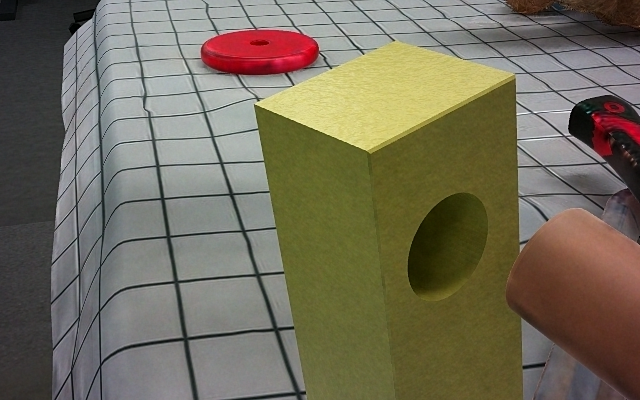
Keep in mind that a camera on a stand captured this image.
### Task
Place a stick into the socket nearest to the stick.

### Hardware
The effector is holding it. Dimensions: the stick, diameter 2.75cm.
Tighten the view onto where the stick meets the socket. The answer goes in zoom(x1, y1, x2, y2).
zoom(340, 100, 640, 400)
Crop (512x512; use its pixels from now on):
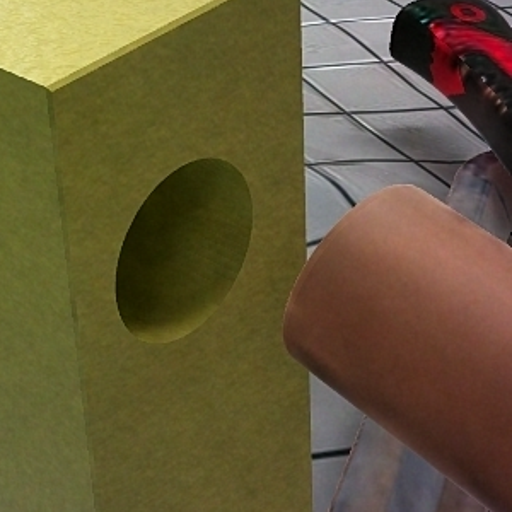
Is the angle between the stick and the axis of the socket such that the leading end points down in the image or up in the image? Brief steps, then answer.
Leading end at [350, 269]
10 mm back along its center line: [411, 312]
If it were straight, that would be at [414, 298]
The difference has a component of 14.4 px down in the image
At about 7.91 px/mm, that's 14.4 / 7.91 = 1.8 mm
Its rear end leans asin(1.8 / 10) = 10° that way, so its leading end points up in the image
=> up
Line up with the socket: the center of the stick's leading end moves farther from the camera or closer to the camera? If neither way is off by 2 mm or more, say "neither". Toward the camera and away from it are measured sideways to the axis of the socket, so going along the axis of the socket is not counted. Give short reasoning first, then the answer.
Leading end at [350, 269], socket at [186, 251]
Gap along the axis ≈ 28.9 mm
Pushed straight in, it lands at [187, 197]
Its miss has a component of 22.0 px closer to the camera
Scale that way ≈ 4.17 px/mm
Offset = 22.0 / 4.17 = 5.3 mm
=> farther
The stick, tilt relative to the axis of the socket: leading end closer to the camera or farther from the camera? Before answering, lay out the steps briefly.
Leading end at [350, 269]
10 mm back along its center line: [411, 312]
If it were straight, that would be at [414, 298]
The difference has a component of 5.0 px farther from the camera
At about 3.92 px/mm, that's 5.0 / 3.92 = 1.3 mm
Its rear end leans asin(1.3 / 10) = 7° that way, so its leading end points closer to the camera
=> closer
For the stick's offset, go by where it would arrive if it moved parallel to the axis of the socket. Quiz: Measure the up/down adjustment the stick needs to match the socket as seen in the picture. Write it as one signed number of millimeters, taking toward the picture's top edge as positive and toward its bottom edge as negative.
-7.3 mm
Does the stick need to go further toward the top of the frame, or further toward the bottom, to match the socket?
Further toward the bottom
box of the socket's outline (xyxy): [115, 158, 252, 343]
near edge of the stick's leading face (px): [308, 251]
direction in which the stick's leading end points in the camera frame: [-0.62, -0.51, 0.59]
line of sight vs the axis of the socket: 54°
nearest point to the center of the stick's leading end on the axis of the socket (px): [345, 328]
